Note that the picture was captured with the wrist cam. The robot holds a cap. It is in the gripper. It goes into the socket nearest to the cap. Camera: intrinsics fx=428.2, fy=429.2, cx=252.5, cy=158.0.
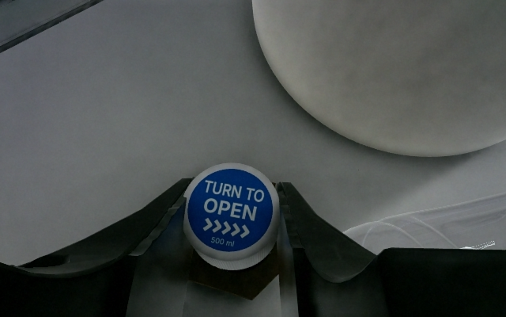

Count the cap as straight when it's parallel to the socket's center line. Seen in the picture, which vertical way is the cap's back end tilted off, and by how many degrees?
Up, 7°
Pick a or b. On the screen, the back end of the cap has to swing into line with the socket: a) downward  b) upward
a
